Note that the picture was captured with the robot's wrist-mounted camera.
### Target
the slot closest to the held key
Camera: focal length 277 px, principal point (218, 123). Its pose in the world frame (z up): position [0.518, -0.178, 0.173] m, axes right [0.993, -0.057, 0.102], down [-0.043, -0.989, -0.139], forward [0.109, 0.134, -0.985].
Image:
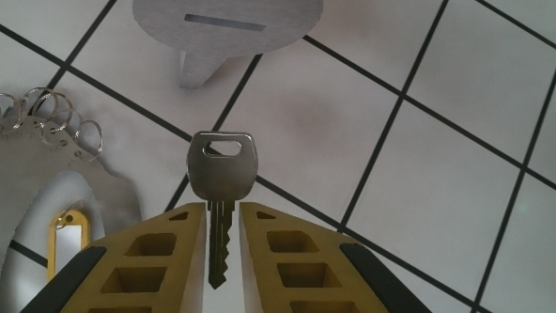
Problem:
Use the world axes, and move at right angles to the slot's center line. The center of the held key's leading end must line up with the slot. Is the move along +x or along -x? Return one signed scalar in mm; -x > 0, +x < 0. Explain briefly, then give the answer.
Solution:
Move right ≈ 0.2 mm, along [0.99, -0.08, 0.12]
Move to the far side ≈ -8.9 mm, along [0.12, -0.01, -0.99]
x: 0.2 × 0.99 + -8.9 × 0.12 = -0.9 mm
So: 0.9

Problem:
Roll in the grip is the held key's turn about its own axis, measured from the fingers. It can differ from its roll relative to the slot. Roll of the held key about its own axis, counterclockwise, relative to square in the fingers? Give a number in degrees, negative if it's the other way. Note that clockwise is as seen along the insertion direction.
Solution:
-6

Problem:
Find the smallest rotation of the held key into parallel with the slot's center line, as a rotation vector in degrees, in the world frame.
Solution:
[-5, 0, 0]

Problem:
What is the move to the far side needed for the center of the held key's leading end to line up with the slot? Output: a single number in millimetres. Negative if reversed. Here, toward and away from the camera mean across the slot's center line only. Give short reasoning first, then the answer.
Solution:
Leading end at (223, 131), slot at (225, 23)
Gap along the axis ≈ 35.0 mm
Pushed straight in, it lands at (225, 35)
Its miss has a component of 12.2 px to the far side
Scale that way ≈ 1.38 px/mm
Offset = 12.2 / 1.38 = 8.8 mm
So: -8.8

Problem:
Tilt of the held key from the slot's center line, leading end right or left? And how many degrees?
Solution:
1 deg right

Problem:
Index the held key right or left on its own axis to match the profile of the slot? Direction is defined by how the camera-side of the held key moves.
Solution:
right

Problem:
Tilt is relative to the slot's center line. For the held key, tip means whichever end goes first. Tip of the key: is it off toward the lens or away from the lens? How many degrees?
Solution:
Toward the lens, 5°

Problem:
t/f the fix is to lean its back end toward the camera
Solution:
true
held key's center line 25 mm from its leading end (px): (221, 205)
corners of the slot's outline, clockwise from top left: (185, 13), (267, 25), (261, 31), (183, 20)
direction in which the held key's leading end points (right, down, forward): [0.03, -1.00, 0.06]
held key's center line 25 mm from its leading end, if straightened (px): (222, 206)
